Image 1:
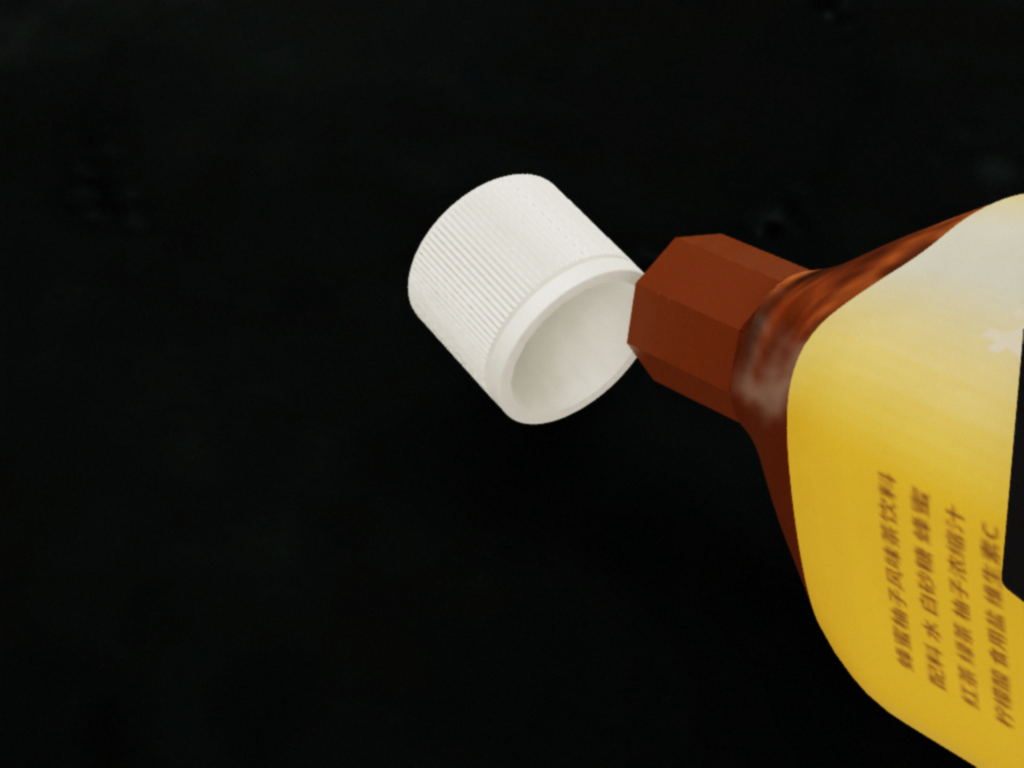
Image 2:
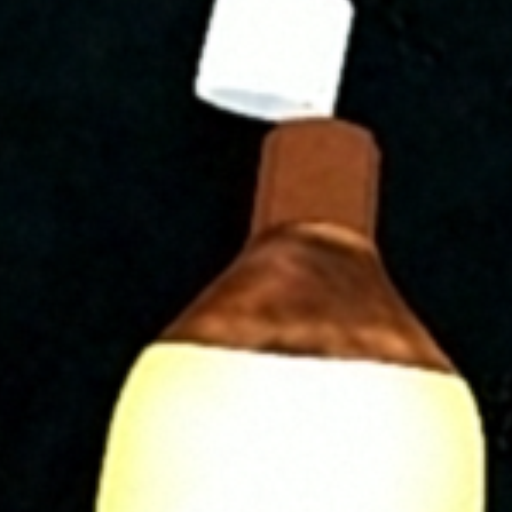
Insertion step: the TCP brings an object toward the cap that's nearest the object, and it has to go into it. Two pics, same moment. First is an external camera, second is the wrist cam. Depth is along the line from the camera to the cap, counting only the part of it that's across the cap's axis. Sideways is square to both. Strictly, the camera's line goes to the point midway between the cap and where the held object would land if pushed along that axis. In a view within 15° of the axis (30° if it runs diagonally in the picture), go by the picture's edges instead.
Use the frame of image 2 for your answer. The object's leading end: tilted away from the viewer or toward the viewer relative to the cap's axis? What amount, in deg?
Away, 20°
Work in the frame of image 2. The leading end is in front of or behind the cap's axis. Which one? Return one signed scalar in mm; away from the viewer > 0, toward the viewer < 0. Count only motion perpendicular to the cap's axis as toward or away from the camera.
-7
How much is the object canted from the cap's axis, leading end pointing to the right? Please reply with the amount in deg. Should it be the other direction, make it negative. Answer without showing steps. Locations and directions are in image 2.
-4
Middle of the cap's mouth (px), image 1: (579, 348)
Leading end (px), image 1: (687, 306)
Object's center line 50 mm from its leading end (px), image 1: (943, 422)
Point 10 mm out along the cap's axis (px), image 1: (620, 391)
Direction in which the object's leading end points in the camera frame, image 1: [-0.61, -0.32, 0.72]
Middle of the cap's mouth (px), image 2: (262, 105)
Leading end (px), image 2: (322, 145)
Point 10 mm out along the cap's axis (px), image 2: (252, 151)
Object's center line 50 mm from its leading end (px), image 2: (297, 391)
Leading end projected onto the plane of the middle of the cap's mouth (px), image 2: (329, 112)
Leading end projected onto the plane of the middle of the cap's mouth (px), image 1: (657, 278)
